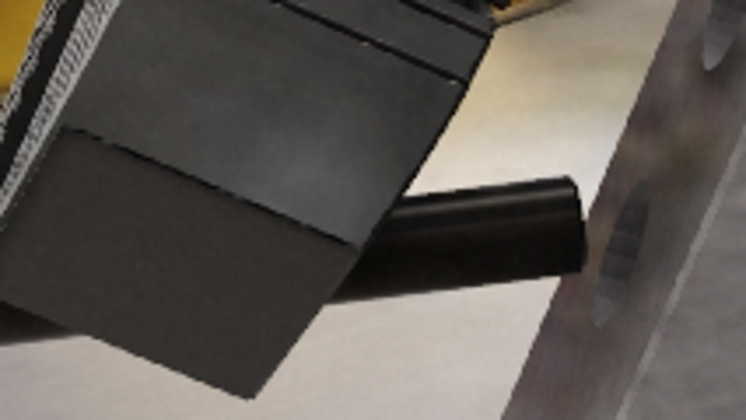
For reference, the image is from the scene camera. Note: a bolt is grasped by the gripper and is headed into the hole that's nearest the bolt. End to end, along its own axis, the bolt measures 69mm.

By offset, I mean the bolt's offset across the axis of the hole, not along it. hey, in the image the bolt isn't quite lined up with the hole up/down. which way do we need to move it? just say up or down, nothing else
down

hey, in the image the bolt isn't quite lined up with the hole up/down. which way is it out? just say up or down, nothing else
up

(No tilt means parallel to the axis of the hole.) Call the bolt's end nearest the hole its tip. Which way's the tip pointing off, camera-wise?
Toward the camera.

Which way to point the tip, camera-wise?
Away from the camera.

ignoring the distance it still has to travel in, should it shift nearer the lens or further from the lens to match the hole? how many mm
nearer the lens, 3.1 mm

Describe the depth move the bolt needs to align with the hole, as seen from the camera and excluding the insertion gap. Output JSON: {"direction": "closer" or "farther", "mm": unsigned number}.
{"direction": "closer", "mm": 3.1}

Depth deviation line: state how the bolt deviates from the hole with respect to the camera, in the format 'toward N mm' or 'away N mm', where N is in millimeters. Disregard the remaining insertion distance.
away 3.1 mm

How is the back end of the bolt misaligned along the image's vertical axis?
Tilted down

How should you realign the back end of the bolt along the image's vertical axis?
Tilt it up

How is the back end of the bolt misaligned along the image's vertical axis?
Tilted down
